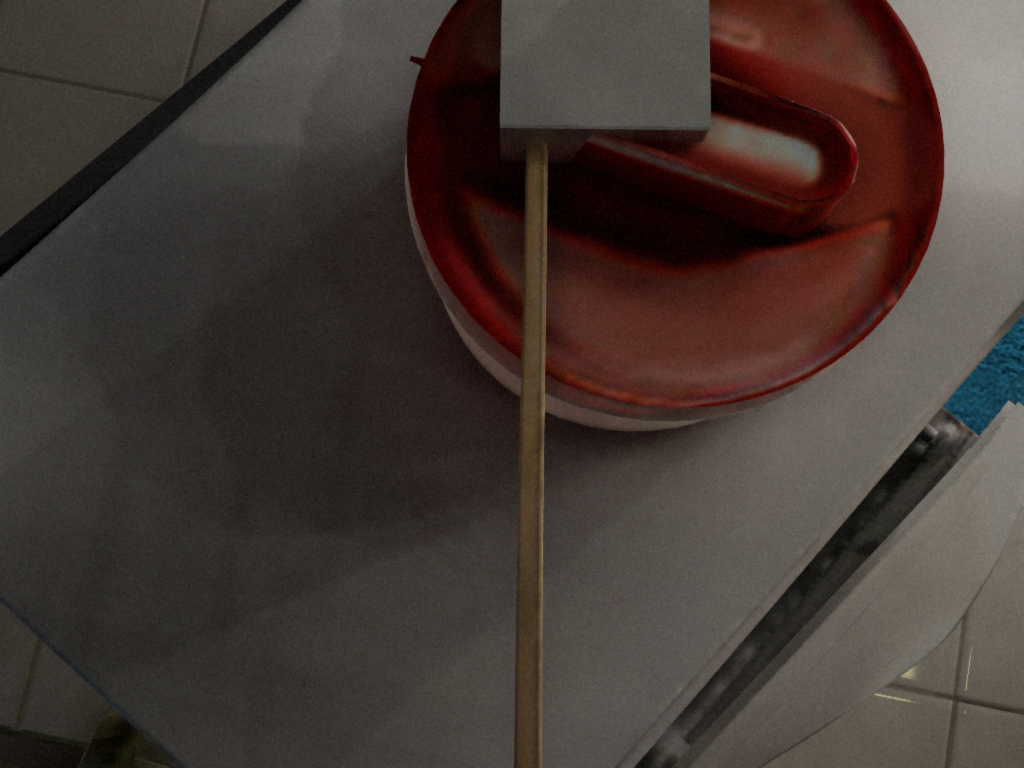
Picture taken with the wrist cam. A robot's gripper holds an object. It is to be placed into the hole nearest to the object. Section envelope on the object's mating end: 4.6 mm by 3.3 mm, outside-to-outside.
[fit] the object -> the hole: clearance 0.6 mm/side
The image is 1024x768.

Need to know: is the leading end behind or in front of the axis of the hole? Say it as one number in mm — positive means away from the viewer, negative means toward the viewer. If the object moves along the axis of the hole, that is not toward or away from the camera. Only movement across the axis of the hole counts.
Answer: -6.3
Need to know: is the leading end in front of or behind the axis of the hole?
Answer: In front
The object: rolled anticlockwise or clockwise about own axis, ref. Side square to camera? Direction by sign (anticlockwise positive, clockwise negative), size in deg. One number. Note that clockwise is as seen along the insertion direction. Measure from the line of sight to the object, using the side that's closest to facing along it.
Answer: 6
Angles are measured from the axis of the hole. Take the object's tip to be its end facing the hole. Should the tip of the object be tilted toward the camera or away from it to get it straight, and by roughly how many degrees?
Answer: Toward the camera, 8°
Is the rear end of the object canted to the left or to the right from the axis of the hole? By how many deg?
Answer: 0°
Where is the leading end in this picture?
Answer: [536, 147]
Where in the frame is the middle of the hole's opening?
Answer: [535, 153]
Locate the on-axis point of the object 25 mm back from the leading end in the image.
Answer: [535, 256]
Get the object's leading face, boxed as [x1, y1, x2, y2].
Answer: [525, 143, 547, 152]
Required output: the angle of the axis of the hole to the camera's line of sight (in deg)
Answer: 68
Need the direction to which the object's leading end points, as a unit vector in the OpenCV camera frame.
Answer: [0.02, -0.96, 0.26]
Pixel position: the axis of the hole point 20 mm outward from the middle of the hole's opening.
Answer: [534, 241]
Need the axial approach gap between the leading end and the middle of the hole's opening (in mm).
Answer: 1.2
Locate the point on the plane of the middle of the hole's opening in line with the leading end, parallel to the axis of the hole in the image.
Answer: [536, 142]
